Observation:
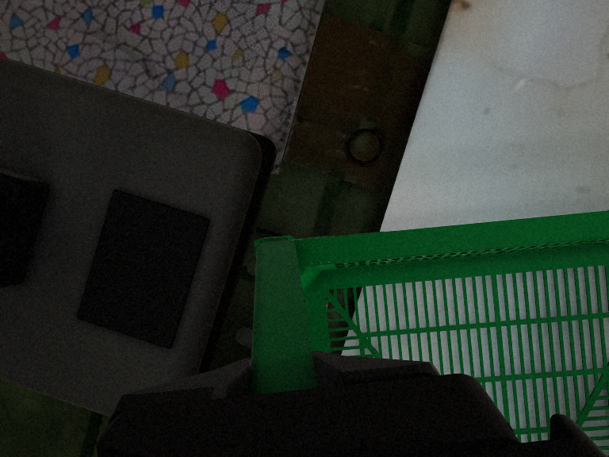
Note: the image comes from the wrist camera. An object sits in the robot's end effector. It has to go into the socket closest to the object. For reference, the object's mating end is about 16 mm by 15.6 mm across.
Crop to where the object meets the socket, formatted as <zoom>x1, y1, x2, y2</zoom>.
<zoom>220, 210, 320, 310</zoom>
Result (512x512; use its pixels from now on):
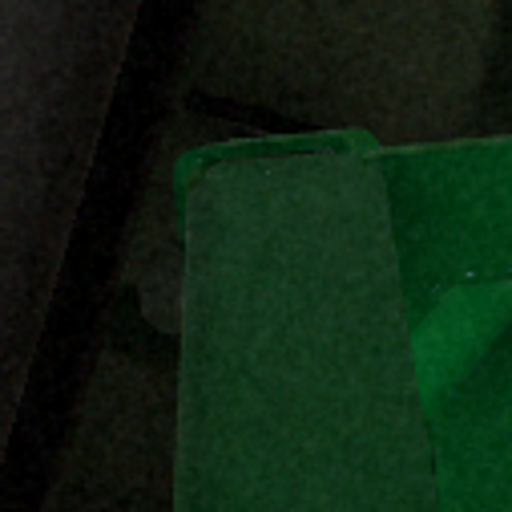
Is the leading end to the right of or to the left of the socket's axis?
right
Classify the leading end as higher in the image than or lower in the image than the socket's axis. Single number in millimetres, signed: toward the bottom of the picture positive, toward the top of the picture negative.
-1
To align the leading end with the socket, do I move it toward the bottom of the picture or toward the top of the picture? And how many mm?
down, 1 mm
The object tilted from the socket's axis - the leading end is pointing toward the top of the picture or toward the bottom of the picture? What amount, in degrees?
up, 13°
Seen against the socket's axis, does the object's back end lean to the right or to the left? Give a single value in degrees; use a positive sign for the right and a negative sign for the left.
8
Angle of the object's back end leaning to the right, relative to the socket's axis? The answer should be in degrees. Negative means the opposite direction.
8
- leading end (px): (288, 231)
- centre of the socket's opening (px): (271, 234)
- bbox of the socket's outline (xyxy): [185, 147, 357, 321]
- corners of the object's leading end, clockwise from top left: (204, 162), (360, 150), (371, 298), (217, 311)
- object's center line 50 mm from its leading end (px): (299, 405)
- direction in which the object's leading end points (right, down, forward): [-0.06, -0.25, 0.97]
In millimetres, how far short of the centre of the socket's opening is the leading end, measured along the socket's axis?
Unclear when looking along the axis: probably 0 to 12 mm. A look from the side would help.
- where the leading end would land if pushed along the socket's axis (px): (294, 228)
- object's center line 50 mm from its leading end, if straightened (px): (215, 269)
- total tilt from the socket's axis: 16°
